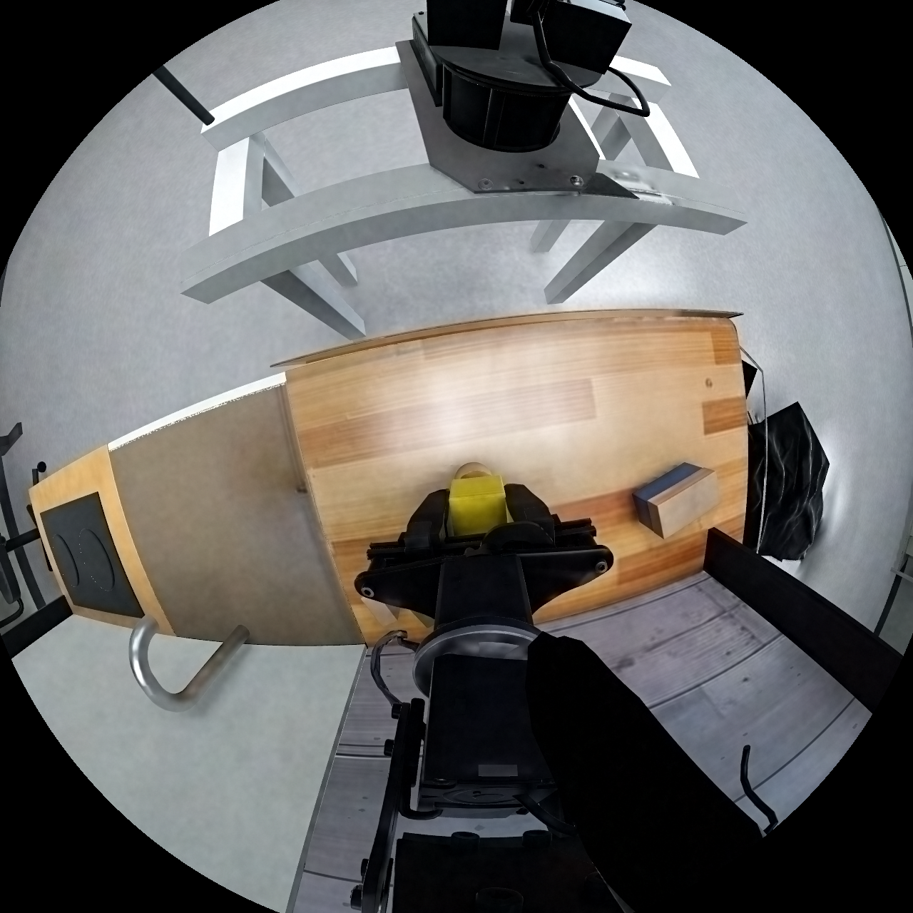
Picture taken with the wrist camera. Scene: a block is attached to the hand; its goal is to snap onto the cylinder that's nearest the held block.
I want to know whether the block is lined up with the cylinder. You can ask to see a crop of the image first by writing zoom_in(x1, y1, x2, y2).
zoom_in(430, 440, 530, 540)
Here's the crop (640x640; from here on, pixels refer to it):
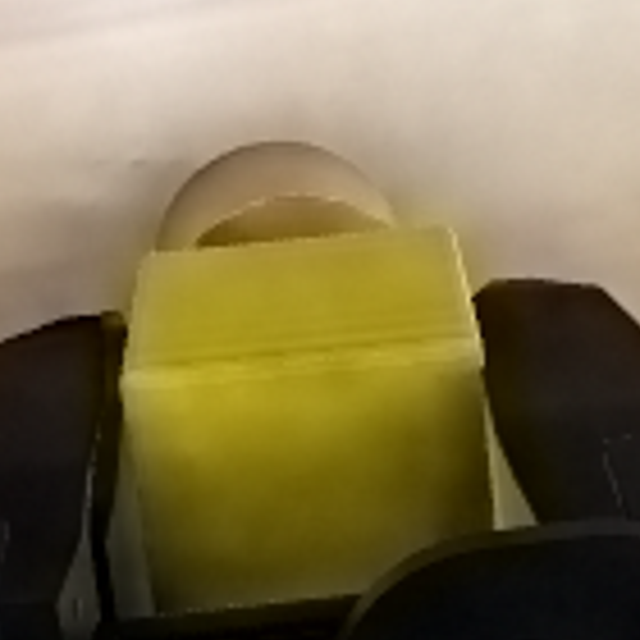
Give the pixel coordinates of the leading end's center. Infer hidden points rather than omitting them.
(311, 389)
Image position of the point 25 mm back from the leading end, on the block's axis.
(317, 512)
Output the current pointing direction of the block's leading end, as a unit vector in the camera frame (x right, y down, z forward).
[0.04, -0.26, 0.96]
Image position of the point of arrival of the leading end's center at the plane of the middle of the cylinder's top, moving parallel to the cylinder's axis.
(296, 335)
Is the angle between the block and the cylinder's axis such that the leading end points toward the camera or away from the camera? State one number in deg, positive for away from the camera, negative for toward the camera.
-4.7
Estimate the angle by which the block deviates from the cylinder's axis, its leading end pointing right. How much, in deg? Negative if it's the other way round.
5.0
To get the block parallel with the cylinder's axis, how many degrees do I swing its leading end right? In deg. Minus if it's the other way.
-5.0
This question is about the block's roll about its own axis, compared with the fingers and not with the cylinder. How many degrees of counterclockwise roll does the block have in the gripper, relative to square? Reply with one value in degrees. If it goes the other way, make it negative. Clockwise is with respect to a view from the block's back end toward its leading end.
-0.9
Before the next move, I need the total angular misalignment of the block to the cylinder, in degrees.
6.9°
